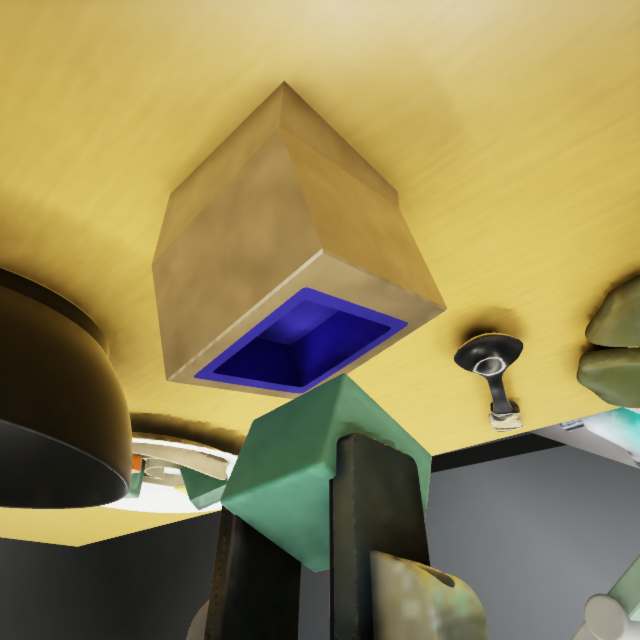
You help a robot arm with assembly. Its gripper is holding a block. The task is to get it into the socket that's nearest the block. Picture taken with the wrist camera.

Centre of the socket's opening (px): [304, 349]
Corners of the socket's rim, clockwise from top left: [211, 372], [306, 296], [393, 328], [302, 388]
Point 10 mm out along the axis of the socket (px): [313, 381]
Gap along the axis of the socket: 2.4 cm
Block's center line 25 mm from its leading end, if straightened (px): [369, 532]
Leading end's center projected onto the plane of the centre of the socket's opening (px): [316, 357]

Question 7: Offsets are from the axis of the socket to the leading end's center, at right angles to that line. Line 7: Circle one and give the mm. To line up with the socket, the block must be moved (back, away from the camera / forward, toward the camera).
Forward, toward the camera, 7 mm

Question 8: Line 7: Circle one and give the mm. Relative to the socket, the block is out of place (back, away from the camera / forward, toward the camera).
Back, away from the camera, 7 mm

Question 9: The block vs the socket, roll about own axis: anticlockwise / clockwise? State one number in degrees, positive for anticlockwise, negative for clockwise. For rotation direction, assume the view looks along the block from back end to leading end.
0

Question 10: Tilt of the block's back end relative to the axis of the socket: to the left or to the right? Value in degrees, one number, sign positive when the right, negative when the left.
-25

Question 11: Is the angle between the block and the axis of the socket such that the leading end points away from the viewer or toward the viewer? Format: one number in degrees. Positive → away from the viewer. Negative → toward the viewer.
26

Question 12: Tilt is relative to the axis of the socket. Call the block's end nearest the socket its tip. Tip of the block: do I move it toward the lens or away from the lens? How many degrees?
Toward the lens, 26°
